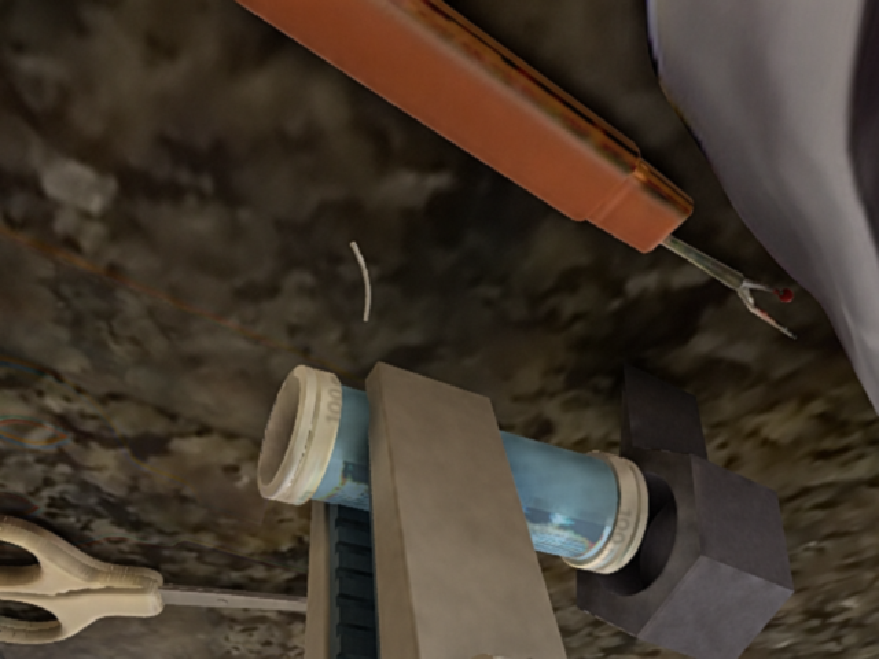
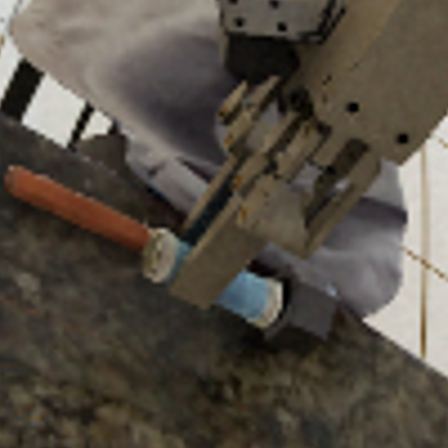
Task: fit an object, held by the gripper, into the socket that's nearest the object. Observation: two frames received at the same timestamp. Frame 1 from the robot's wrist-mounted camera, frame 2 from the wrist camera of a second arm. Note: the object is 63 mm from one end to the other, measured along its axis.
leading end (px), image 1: x=611, y=515
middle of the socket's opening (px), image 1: x=631, y=533
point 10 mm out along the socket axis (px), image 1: x=585, y=515
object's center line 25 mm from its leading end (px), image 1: x=488, y=483
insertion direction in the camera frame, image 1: [0.86, 0.39, 0.34]
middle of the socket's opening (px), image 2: x=278, y=300
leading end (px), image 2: x=269, y=305
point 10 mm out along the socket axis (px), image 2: x=259, y=292
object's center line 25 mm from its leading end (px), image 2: x=223, y=283
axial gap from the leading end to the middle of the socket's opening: 2.7 mm
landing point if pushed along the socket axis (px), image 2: x=275, y=307
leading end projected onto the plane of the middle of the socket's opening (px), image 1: x=623, y=520
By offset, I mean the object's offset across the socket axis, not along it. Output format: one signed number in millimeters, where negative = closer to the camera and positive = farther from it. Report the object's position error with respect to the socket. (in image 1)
3.2
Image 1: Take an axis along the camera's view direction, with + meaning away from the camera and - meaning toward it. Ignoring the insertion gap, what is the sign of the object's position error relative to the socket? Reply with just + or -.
+
